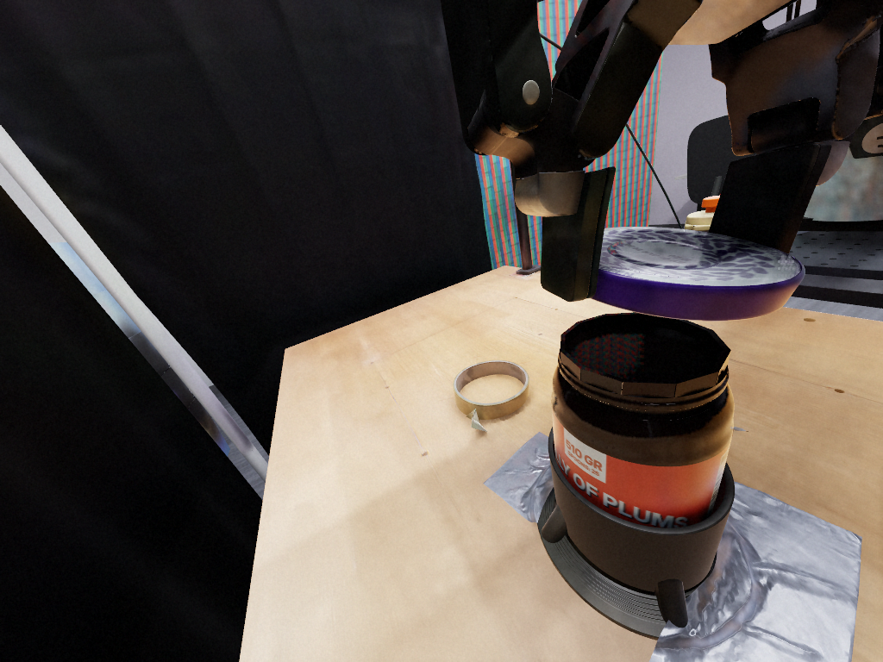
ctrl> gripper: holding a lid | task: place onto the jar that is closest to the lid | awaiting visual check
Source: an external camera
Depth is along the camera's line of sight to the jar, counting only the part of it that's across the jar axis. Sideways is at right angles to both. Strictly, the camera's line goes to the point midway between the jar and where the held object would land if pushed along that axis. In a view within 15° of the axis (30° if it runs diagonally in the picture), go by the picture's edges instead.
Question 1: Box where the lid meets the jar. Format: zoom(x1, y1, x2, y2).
zoom(483, 140, 883, 540)
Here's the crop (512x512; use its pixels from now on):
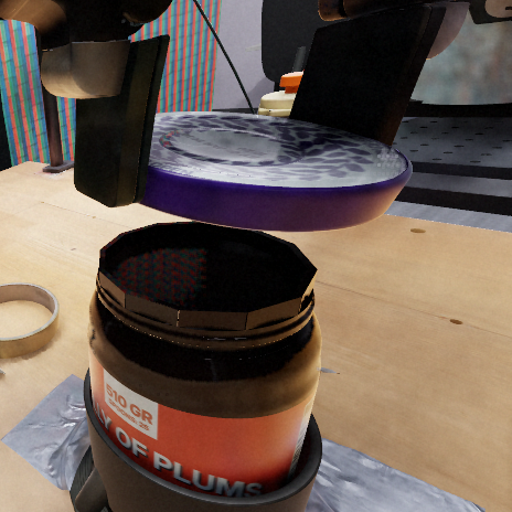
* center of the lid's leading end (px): (215, 175)
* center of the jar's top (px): (192, 258)
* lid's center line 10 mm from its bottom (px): (228, 139)
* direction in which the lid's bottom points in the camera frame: [0.06, 0.84, 0.53]
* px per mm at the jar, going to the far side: 1.5
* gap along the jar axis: 31.3 mm
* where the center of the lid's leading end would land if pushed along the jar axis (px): (207, 268)
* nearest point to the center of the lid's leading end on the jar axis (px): (197, 169)
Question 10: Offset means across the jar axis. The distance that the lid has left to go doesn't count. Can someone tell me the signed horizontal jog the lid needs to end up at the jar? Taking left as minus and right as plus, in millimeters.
-4.3 mm
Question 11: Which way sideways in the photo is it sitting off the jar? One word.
right
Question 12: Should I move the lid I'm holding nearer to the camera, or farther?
I should move it farther.
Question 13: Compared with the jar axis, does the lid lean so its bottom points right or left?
left
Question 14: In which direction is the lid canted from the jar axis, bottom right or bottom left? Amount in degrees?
left, 12 deg
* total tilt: 12 deg
